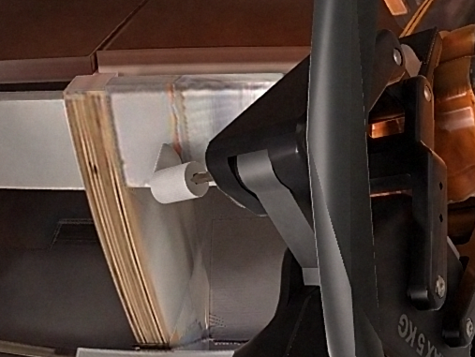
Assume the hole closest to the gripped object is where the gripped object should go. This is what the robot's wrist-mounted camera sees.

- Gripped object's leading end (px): [191, 180]
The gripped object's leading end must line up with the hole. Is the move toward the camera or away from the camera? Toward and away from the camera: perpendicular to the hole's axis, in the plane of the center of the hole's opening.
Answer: Away
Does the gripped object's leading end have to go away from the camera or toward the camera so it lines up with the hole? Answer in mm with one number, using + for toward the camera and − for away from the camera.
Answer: -8.1
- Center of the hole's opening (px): [197, 178]
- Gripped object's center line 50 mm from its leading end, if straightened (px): [256, 164]
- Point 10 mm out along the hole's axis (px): [208, 176]
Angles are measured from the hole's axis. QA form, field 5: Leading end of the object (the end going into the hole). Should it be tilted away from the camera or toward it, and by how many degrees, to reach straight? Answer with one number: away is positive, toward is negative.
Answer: -7°
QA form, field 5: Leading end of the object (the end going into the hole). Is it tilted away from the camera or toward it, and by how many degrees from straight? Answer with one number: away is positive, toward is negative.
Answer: 7°
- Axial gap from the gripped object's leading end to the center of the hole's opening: 3.0 mm
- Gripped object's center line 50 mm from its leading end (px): [249, 167]
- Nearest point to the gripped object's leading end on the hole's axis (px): [200, 178]
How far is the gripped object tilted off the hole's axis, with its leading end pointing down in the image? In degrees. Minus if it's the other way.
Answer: -1
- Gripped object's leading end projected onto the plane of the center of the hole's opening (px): [188, 180]
